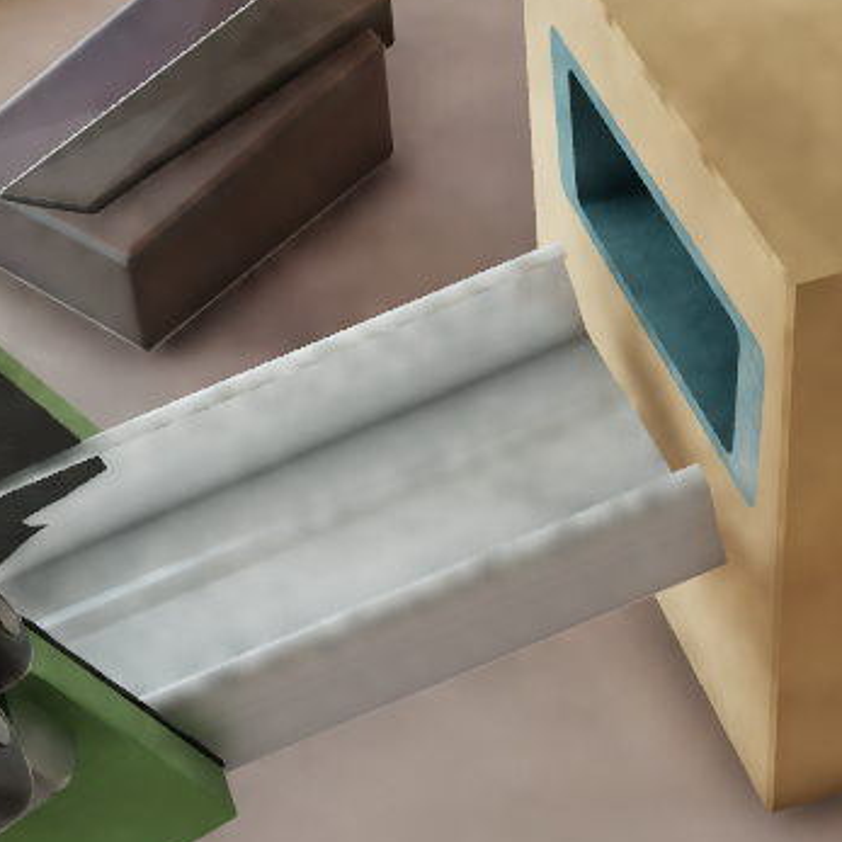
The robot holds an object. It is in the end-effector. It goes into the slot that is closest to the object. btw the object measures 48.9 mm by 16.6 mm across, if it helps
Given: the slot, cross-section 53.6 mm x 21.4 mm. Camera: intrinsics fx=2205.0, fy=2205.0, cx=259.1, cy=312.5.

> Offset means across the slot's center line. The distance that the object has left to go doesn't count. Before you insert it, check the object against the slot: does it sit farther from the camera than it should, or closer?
Farther
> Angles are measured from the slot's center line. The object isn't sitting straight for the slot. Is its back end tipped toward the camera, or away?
Away
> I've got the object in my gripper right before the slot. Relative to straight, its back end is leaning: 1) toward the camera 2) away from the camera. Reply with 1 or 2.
2
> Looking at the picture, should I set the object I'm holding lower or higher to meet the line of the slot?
higher
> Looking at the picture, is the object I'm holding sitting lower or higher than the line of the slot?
lower
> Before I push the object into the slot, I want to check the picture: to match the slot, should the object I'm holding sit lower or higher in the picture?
higher
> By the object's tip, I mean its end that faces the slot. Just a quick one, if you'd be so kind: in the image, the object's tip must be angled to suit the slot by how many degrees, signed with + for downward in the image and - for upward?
+8°
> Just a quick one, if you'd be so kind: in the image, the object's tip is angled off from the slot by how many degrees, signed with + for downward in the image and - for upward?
-8°
